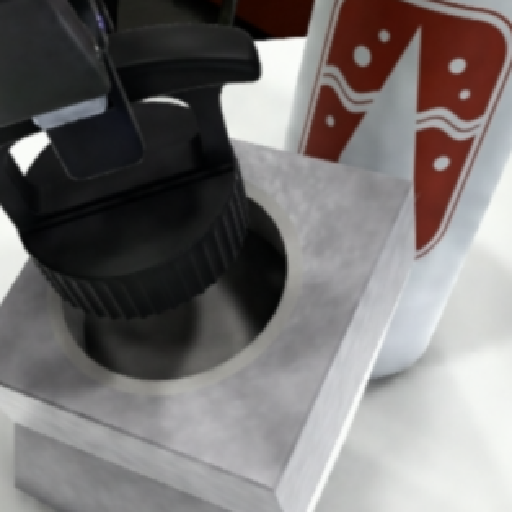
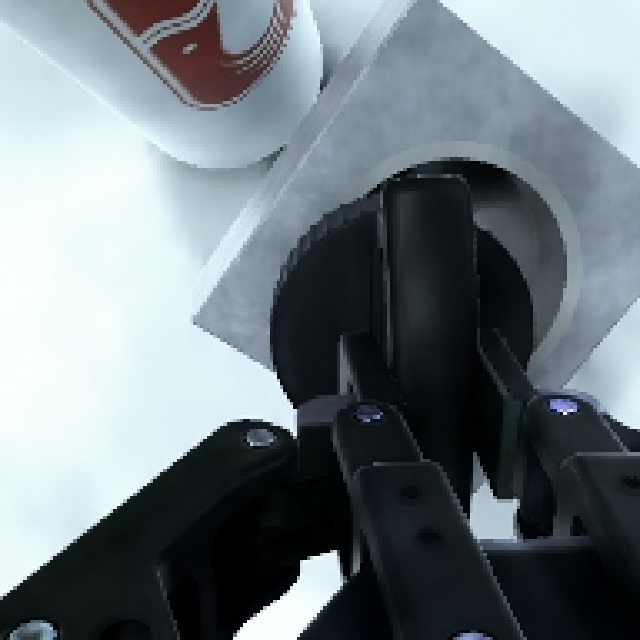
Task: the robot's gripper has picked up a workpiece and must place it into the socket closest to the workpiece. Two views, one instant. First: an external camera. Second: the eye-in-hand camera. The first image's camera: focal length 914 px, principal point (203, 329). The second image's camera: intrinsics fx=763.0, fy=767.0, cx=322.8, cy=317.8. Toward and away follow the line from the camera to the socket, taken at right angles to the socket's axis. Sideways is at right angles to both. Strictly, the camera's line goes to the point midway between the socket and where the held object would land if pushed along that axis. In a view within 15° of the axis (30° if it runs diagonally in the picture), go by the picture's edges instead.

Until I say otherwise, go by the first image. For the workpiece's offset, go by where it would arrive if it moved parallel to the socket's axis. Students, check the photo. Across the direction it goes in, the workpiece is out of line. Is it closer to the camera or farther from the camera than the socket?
Farther
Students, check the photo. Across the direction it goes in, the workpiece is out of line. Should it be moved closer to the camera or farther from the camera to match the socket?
Closer
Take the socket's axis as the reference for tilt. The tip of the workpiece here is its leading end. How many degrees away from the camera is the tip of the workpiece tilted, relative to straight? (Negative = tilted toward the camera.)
-4°
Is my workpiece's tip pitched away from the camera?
No.
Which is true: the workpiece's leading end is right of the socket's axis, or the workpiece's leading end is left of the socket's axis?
Left
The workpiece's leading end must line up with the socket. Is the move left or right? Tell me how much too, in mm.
1.8 mm right
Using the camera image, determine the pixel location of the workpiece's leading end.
(143, 230)
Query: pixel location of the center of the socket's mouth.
(171, 275)
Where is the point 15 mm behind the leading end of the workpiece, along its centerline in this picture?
(129, 199)
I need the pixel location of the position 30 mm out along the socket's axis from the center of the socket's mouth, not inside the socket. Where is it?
(145, 219)
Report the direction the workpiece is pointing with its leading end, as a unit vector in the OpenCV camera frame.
[0.23, 0.52, 0.82]
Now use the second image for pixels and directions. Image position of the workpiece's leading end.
(392, 310)
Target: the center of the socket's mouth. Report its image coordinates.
(446, 285)
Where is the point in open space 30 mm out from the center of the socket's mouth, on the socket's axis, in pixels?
(478, 320)
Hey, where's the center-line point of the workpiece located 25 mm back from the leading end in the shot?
(405, 343)
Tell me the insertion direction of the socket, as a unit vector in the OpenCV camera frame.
[-0.12, -0.34, 0.93]
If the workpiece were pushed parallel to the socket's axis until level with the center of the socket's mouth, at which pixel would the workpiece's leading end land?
(389, 305)
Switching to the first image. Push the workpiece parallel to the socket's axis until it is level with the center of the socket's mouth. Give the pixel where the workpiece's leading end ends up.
(147, 237)
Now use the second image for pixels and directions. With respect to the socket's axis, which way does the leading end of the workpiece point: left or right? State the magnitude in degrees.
4 deg right
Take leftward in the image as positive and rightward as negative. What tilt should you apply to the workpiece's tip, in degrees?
4°
